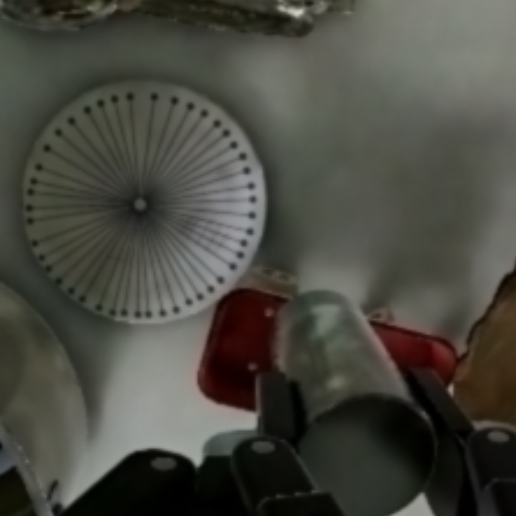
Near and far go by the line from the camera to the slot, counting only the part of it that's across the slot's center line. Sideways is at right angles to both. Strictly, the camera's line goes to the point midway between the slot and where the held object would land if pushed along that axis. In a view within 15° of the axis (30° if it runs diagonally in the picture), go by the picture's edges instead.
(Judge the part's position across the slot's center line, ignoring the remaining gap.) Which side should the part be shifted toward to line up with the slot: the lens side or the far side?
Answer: the far side
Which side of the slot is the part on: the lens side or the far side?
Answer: the lens side
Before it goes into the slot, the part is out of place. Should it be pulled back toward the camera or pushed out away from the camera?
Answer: Pushed out
